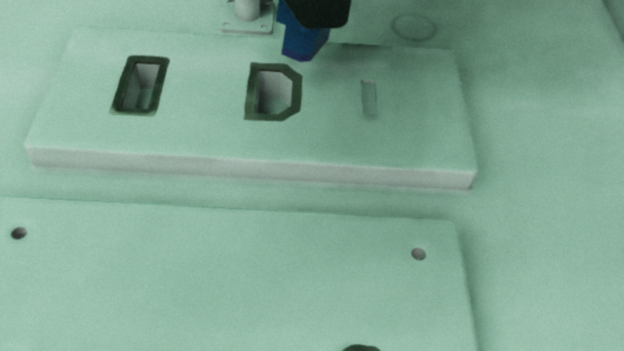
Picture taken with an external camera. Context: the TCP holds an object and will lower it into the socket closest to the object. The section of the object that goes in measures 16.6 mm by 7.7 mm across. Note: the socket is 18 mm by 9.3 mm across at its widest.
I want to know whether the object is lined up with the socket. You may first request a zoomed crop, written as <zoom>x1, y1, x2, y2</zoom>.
<zoom>230, 20, 380, 170</zoom>
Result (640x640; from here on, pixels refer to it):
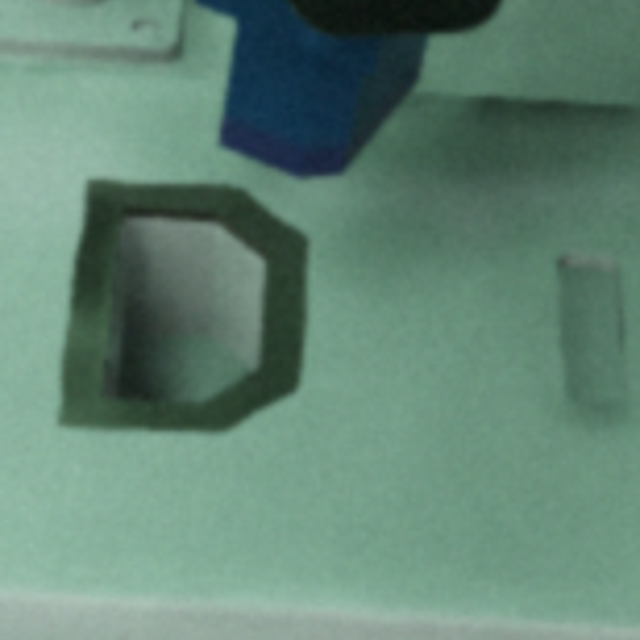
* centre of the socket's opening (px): [188, 305]
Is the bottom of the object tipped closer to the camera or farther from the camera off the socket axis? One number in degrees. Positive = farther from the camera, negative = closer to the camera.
-4
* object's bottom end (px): [327, 104]
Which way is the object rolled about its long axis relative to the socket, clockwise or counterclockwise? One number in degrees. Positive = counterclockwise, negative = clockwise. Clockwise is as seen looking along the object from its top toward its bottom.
-21
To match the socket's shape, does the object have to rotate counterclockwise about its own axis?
yes
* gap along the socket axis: 12.2 mm
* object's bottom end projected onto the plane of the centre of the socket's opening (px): [316, 249]
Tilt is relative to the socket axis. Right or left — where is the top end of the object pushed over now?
It is pushed over to the right.
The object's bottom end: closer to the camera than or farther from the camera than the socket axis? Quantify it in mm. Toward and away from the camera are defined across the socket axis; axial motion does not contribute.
6.2 mm farther
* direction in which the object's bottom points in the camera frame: [-0.17, 0.68, 0.72]
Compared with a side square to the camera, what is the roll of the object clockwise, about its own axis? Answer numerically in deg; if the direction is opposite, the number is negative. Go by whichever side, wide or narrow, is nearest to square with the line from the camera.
18
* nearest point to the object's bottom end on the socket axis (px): [191, 159]
